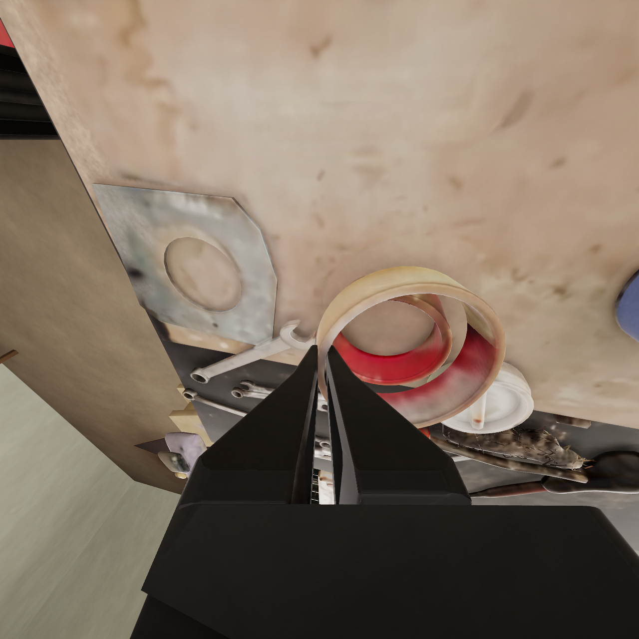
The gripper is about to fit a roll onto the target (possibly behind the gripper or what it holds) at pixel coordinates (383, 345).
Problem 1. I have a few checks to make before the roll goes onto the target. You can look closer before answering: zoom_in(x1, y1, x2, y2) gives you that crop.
zoom_in(290, 140, 570, 420)
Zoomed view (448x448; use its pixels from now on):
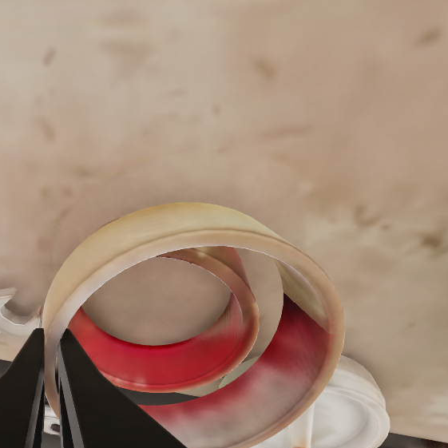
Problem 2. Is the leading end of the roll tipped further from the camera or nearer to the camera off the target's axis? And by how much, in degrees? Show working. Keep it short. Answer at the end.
Leading end at x=166, y=324
20 mm back along its center line: x=184, y=362
If it were straight, that would be at x=168, y=368
The difference has a component of 4.9 px nearer to the camera
At about 2.36 px/mm, that's 4.9 / 2.36 = 2.1 mm
Its tail end leans asin(2.1 / 20) = 6° that way, so its leading end points further from the camera
Answer: 6 degrees further
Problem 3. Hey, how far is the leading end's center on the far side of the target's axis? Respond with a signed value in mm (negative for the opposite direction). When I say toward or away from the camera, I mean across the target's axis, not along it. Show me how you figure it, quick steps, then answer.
Leading end at x=166, y=324, target at x=150, y=329
Gap along the axis ≈ 16.2 mm
Pushed straight on, it lands at x=165, y=295
Its miss has a component of 34.4 px nearer to the camera
Scale that way ≈ 2.0 px/mm
Offset = 34.4 / 2.0 = 17.2 mm
Answer: -17.2
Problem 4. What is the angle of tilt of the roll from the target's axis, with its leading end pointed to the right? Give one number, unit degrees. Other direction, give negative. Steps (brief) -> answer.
Leading end at x=166, y=324
20 mm back along its center line: x=184, y=362
If it were straight, that would be at x=168, y=368
The difference has a component of 16.2 px to the right
At about 3.58 px/mm, that's 16.2 / 3.58 = 4.5 mm
Its tail end leans asin(4.5 / 20) = 13° that way, so its leading end points to the left
Answer: -13
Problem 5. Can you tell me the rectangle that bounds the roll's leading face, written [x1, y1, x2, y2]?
[42, 201, 297, 413]
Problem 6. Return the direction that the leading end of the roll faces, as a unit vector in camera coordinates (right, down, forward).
[0.01, -0.48, 0.88]
